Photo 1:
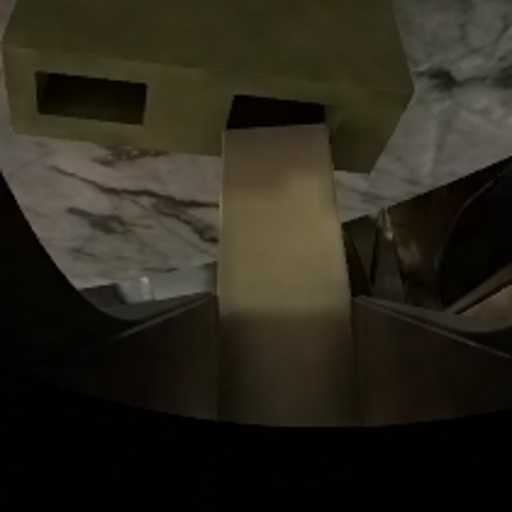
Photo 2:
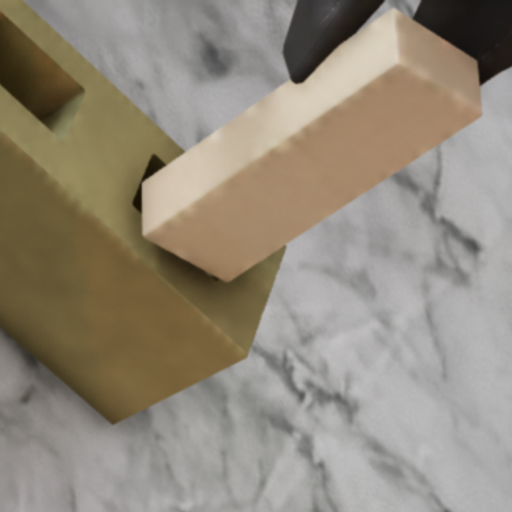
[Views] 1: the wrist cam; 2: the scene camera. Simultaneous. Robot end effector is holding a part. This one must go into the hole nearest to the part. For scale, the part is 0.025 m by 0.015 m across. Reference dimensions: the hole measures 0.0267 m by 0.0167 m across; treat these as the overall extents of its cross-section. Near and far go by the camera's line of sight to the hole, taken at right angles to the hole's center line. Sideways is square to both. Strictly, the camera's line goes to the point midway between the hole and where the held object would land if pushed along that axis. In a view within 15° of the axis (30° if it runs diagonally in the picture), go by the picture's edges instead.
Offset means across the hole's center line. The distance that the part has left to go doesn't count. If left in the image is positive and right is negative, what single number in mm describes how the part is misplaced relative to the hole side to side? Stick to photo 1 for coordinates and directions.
+1.9 mm

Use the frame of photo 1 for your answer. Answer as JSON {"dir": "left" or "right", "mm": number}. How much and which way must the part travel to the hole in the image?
{"dir": "right", "mm": 1.9}

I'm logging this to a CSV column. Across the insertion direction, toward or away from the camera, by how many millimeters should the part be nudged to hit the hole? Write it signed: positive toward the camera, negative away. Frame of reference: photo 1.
6.4

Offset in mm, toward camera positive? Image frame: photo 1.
-6.4 mm

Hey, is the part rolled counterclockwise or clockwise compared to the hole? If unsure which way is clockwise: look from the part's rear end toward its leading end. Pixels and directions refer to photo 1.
counterclockwise

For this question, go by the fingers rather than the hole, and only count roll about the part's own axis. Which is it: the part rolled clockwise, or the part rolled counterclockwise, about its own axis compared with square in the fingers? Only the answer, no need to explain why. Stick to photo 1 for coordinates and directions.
counterclockwise

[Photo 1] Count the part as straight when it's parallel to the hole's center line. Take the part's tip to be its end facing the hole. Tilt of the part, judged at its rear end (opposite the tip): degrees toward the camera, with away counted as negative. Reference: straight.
6.2°

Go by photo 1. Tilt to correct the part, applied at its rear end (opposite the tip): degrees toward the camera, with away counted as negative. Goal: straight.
-6.2°
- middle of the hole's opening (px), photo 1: (283, 121)
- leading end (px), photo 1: (277, 145)
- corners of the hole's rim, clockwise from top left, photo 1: (234, 93), (346, 106), (328, 147), (224, 135)
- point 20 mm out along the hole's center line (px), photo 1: (288, 197)
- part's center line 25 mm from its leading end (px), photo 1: (282, 237)
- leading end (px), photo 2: (183, 233)
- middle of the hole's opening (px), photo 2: (185, 217)
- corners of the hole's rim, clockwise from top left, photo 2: (152, 152), (237, 230), (217, 283), (131, 204)
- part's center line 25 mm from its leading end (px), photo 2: (265, 178)
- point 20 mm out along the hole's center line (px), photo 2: (249, 182)
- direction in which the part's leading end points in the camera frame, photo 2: [-0.69, 0.44, 0.57]
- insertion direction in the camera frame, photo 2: [-0.69, 0.36, 0.63]
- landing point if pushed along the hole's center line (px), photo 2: (175, 237)
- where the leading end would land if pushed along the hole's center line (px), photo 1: (276, 137)

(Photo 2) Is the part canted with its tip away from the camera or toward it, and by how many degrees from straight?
Tip toward the camera, 4.6°

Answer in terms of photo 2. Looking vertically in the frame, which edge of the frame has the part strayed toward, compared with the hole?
The bottom edge
